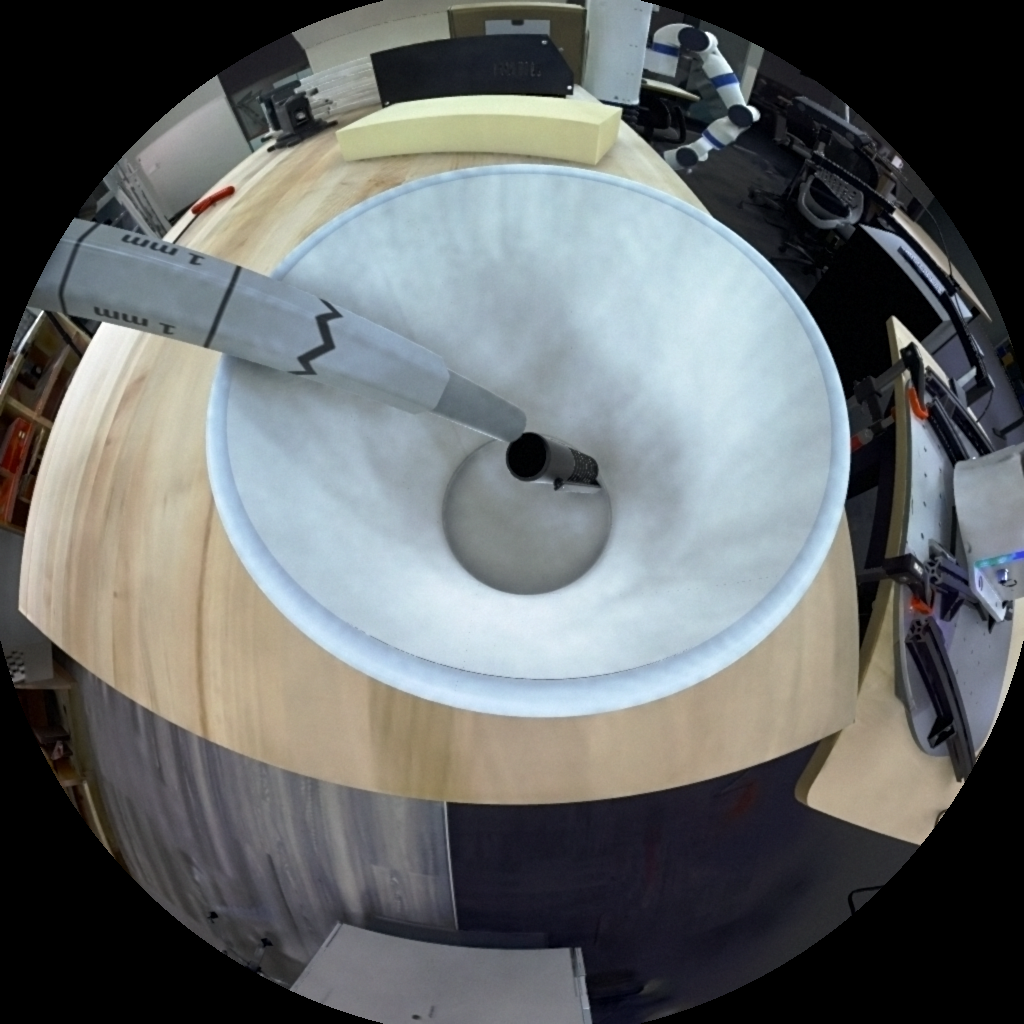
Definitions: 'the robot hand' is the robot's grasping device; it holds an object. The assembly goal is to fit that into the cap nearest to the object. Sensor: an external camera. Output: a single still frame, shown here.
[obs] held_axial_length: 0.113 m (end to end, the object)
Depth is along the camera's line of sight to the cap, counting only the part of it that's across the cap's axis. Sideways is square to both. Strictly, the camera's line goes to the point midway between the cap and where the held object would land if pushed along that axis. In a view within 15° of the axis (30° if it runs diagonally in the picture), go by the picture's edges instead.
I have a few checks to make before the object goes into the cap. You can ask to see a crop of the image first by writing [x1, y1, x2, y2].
[410, 350, 570, 510]
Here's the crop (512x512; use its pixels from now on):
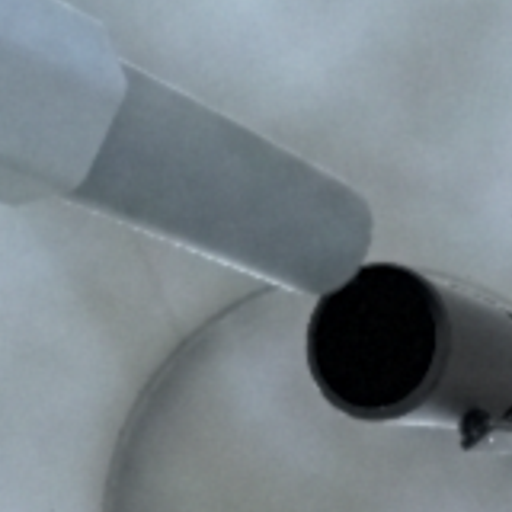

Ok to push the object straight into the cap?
No. Swing the object's rear end 4° down in the image and 7° closer to the camera, pivoting on its leading end. Shift the object 6.3 mm down in the image and 3.8 mm closer to the camera. Then slide it straight in.

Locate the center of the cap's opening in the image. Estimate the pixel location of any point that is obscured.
(373, 341)

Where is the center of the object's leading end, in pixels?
(321, 237)

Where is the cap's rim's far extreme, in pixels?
(317, 322)

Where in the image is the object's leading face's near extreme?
(369, 249)

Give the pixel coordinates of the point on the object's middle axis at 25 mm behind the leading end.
(75, 123)

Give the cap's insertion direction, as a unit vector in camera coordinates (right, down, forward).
[0.48, -0.03, 0.87]

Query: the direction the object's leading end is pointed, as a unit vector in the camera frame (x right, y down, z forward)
[0.56, 0.08, 0.83]

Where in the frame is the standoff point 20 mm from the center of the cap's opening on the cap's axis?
(227, 307)

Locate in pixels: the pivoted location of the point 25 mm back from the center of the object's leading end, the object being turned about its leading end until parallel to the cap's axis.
(101, 160)

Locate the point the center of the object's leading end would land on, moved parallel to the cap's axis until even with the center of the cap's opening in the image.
(355, 249)
